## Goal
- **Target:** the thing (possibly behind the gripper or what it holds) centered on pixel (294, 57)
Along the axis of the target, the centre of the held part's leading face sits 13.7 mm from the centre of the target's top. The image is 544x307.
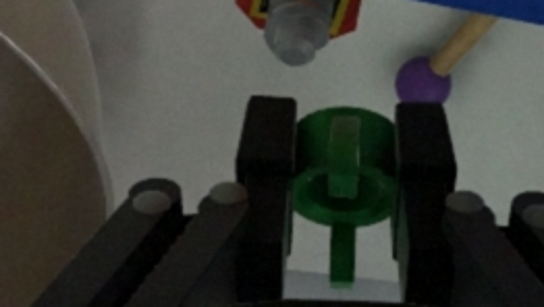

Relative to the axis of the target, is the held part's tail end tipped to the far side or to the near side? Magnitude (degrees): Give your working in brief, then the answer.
If it were straight, the held part would be seen about 50° from end-on
It's seen about 53° from end-on
Its tail end leans 53 - 50 = 3° to the far side, so its leading end points to the near side
Final answer: Far side, 3°
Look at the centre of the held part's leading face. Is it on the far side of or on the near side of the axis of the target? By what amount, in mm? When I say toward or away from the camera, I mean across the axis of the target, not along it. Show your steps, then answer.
Leading end at (346, 139), target at (294, 57)
Gap along the axis ≈ 13.7 mm
Pushed straight on, it lands at (349, 76)
Its miss has a component of 15.7 px to the far side
Scale that way ≈ 4.25 px/mm
Offset = 15.7 / 4.25 = 3.7 mm
Final answer: Far side, 3.7 mm
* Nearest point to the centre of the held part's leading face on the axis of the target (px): (288, 119)
